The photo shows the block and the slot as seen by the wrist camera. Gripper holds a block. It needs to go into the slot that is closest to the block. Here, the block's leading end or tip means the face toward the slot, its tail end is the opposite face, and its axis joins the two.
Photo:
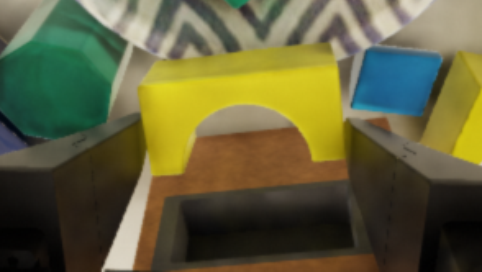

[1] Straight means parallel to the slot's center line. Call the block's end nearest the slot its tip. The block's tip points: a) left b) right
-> a
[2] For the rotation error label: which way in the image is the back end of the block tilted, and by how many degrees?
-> Right, 2°
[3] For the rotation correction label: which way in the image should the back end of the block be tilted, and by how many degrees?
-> Left, 2°
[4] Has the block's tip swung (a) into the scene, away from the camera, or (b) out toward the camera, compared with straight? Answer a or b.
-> b
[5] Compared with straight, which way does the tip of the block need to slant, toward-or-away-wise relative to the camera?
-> Away from the camera
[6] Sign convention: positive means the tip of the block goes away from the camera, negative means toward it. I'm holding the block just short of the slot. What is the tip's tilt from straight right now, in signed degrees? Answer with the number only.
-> -12
